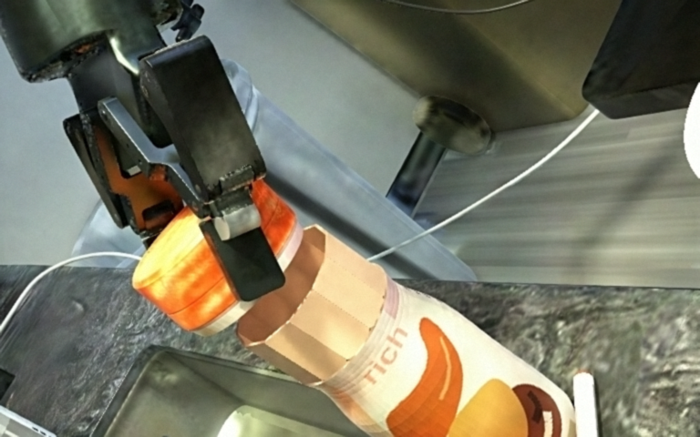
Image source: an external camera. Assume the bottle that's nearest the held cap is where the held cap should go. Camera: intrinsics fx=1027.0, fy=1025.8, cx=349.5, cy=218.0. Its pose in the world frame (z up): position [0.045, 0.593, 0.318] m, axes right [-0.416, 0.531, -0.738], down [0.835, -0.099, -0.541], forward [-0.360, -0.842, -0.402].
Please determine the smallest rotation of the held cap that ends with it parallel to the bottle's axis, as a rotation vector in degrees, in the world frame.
[-3, 10, 0]
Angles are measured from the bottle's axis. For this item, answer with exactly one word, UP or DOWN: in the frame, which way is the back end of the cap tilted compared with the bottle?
UP
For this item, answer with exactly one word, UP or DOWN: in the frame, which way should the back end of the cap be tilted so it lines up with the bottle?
DOWN
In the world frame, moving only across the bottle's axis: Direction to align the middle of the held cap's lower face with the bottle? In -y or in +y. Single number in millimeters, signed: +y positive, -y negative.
+3.6
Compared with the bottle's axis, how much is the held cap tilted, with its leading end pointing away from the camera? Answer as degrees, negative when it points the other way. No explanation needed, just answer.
-6
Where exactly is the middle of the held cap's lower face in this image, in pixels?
[250, 279]
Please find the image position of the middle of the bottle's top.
[281, 284]
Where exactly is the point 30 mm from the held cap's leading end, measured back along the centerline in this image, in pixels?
[202, 234]
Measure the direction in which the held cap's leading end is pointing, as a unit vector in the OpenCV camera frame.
[0.68, 0.67, 0.29]
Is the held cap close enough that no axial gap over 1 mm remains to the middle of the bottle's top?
No
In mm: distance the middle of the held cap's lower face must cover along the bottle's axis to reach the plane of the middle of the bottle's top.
12.9 mm
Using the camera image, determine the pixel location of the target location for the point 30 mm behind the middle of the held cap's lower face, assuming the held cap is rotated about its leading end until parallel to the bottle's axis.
[196, 244]
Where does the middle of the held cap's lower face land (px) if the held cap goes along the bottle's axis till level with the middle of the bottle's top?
[272, 294]
